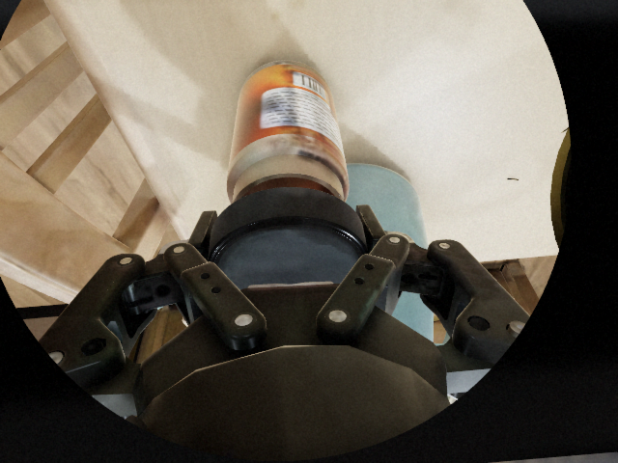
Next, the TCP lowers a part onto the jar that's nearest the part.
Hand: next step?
Move the part 15 mm away from the viewer. Then push it straight on.

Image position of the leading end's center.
[288, 242]

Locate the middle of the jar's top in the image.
[289, 217]

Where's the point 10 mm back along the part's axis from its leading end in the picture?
[289, 259]

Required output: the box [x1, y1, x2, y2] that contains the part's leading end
[210, 186, 363, 283]

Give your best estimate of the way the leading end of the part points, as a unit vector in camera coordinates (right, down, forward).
[-0.07, -0.76, 0.64]

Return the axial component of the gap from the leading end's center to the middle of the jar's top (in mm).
31

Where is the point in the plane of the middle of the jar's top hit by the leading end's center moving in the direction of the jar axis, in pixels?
[287, 198]
